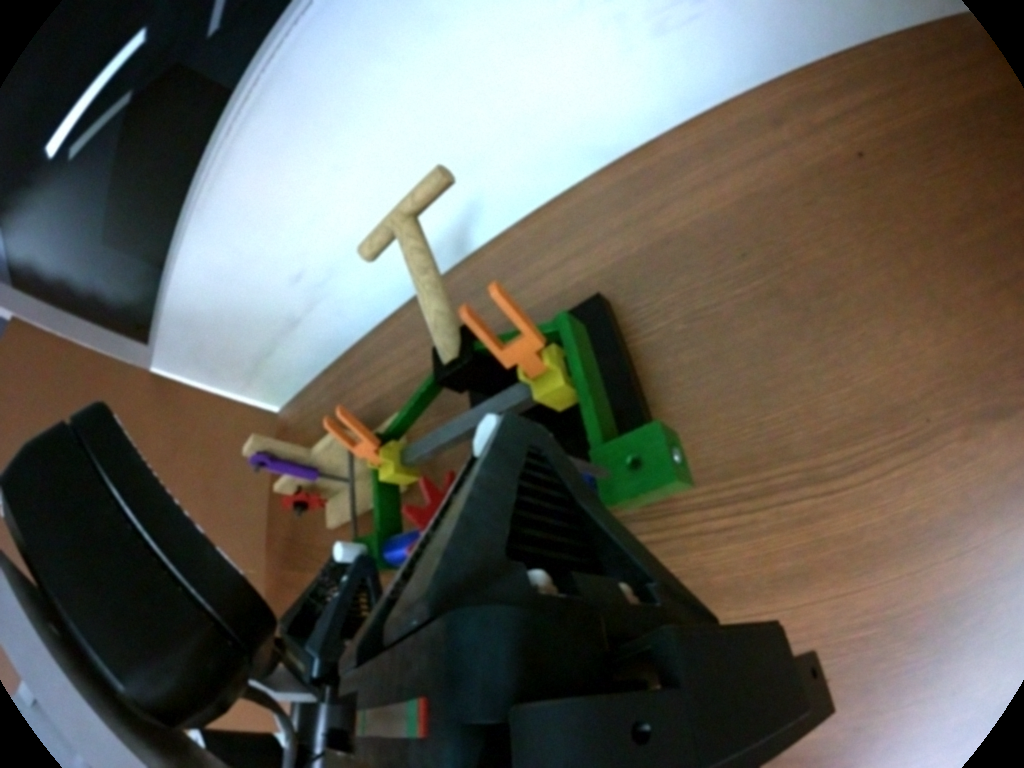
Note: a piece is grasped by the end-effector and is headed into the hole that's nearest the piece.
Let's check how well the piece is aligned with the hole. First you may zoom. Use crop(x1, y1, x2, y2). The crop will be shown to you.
crop(570, 430, 670, 530)
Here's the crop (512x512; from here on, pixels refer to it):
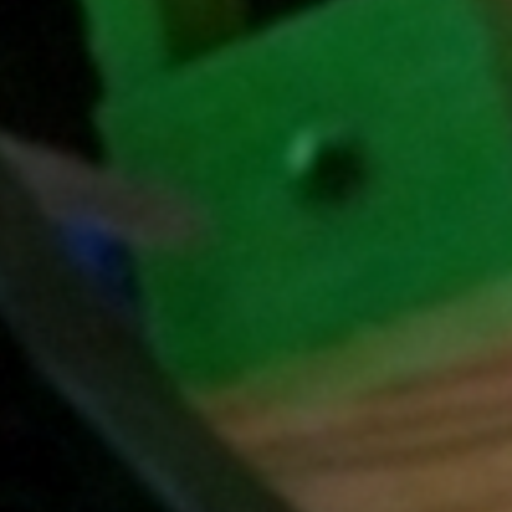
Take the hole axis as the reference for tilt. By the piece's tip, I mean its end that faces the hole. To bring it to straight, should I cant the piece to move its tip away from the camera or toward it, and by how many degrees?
Tip away from the camera, 20°
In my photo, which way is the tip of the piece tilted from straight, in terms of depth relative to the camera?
Toward the camera
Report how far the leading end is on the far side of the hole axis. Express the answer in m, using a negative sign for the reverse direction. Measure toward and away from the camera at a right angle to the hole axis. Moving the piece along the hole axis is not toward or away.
-0.0019
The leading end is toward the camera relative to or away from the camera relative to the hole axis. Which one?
Toward
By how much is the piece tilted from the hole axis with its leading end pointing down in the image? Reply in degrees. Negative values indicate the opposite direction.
0
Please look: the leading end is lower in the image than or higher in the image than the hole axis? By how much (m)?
Lower, 0.0074 m
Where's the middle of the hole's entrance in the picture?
(330, 170)
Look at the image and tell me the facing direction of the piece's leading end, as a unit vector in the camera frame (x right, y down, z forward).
[0.84, 0.34, 0.42]
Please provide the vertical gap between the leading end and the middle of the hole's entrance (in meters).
0.0221 m
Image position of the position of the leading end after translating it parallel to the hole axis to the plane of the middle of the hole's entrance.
(322, 260)
